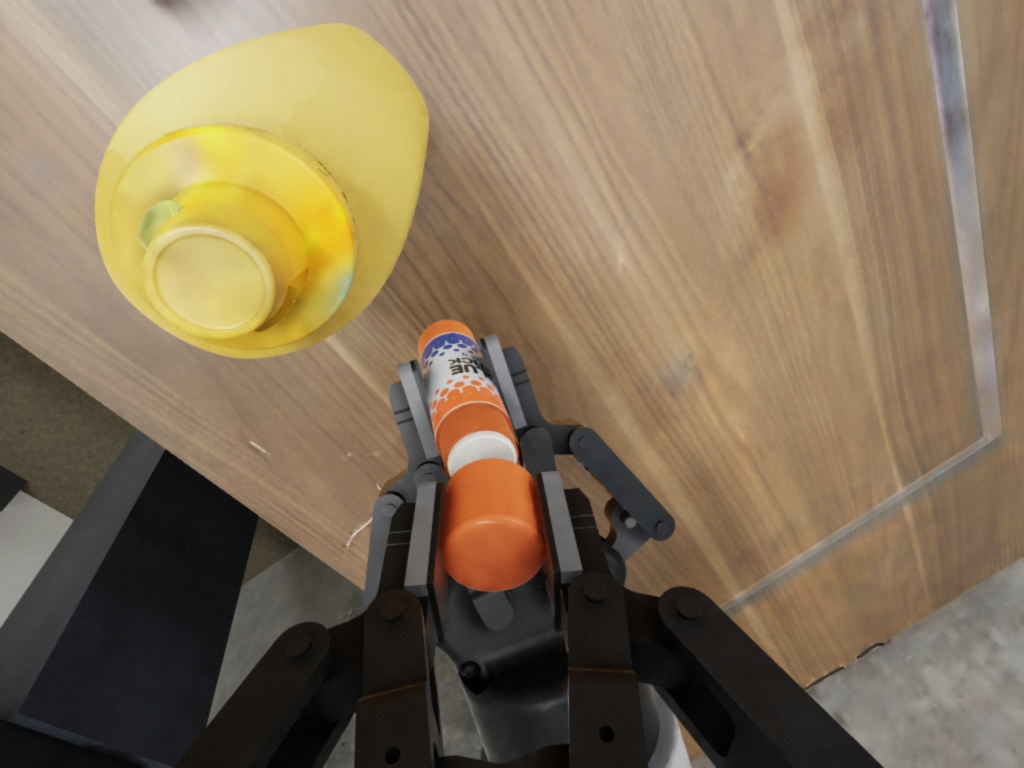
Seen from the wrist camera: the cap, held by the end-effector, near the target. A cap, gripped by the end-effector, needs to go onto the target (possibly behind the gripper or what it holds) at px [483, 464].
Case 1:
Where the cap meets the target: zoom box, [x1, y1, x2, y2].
[360, 400, 570, 610]
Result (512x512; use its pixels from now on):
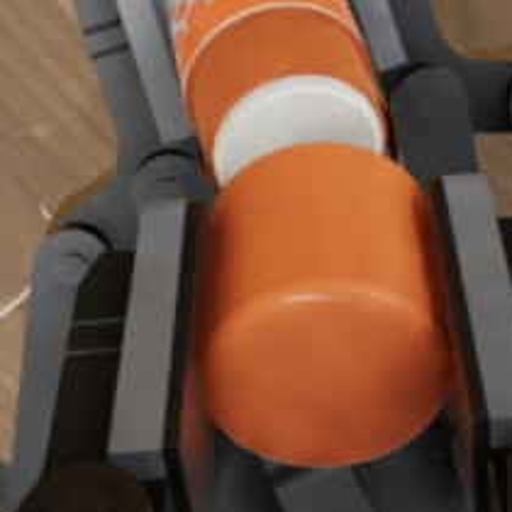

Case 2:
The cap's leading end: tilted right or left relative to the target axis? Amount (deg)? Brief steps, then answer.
Leading end at [320, 231]
20 mm back along its center line: [325, 353]
If it were straight, that would be at [358, 348]
The difference has a component of 32.7 px left
At about 9.23 px/mm, that's 32.7 / 9.23 = 3.5 mm
Its rear end leans asin(3.5 / 20) = 10° that way, so its leading end points right
So: Right, 10°

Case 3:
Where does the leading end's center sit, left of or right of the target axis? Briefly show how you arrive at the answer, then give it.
Leading end at [320, 231], target at [302, 157]
Gap along the axis ≈ 15.5 mm
Pushed straight on, it lands at [296, 156]
Its miss has a component of 5.0 px left
Scale that way ≈ 7.56 px/mm
Offset = 5.0 / 7.56 = 0.7 mm
So: Left

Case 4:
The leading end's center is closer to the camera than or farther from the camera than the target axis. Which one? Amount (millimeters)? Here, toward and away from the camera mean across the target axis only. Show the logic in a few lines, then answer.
Leading end at [320, 231], target at [302, 157]
Gap along the axis ≈ 15.5 mm
Pushed straight on, it lands at [296, 156]
Its miss has a component of 3.3 px closer to the camera
Scale that way ≈ 5.96 px/mm
Offset = 3.3 / 5.96 = 0.6 mm
So: Closer, 0.6 mm
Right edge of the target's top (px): [383, 130]
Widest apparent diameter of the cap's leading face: 223 px
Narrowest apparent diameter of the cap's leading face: 172 px
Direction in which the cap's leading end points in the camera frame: [-0.06, -0.48, 0.87]
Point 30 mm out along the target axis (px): [353, 315]
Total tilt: 10°
